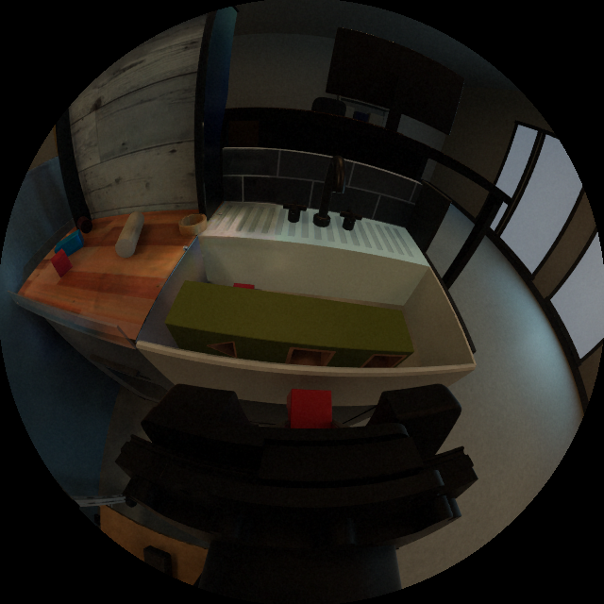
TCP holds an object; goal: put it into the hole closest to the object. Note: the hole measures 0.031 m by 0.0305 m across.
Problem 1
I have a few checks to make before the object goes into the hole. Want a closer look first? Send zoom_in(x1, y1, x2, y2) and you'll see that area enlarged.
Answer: zoom_in(230, 290, 390, 450)
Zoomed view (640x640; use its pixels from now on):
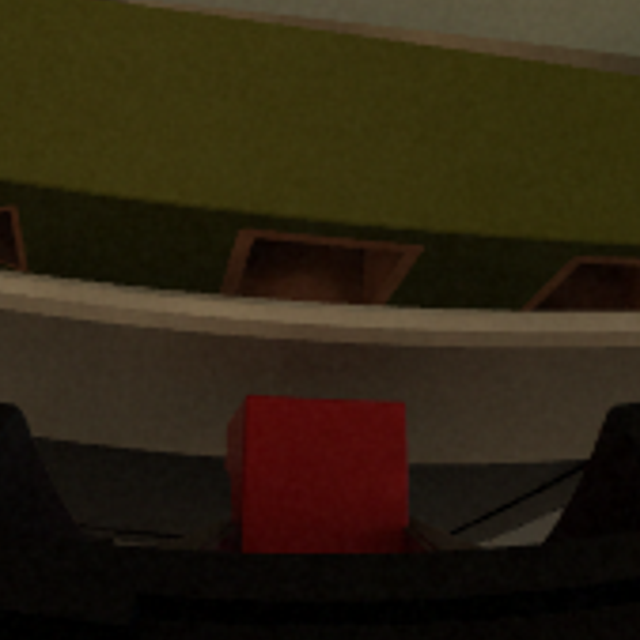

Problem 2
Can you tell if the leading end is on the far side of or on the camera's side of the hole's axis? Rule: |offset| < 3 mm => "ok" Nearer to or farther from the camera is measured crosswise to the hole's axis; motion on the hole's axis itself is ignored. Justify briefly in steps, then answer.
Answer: Leading end at (311, 412), hole at (314, 277)
Gap along the axis ≈ 32.5 mm
Pushed straight in, it lands at (311, 263)
Its miss has a component of 13.9 px towards the camera
Scale that way ≈ 2.06 px/mm
Offset = 13.9 / 2.06 = 6.7 mm
Final answer: camera's side

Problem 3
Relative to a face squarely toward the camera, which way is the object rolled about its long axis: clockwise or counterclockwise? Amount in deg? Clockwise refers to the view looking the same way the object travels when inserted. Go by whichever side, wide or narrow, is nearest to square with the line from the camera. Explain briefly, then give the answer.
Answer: Across its leading end, its midline runs from (235, 408) to (384, 415)
Square to the camera, that would run from (234, 411) to (387, 412)
So it's rolled about 12° clockwise
Final answer: clockwise, 12 deg

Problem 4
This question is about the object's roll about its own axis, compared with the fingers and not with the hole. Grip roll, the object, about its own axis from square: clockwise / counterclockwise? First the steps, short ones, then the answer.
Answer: Across its leading end, its midline runs from (235, 408) to (384, 415)
Square in the fingers, that would run from (235, 411) to (387, 412)
So it's rolled about 13° clockwise
Final answer: clockwise

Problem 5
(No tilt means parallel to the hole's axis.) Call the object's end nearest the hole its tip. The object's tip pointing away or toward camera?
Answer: toward

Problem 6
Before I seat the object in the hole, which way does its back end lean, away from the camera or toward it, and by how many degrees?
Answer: Away from the camera, by 5 degrees.

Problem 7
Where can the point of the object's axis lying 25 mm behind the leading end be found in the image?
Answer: (309, 540)

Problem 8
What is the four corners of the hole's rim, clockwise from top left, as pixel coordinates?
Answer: (253, 237), (405, 251), (365, 309), (233, 298)

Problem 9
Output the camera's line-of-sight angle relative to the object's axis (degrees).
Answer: 78 deg

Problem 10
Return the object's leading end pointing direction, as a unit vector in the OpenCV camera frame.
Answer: [0.02, -0.80, 0.60]

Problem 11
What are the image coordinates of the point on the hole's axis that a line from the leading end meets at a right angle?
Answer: (314, 422)

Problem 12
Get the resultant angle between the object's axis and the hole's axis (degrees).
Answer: 5 deg
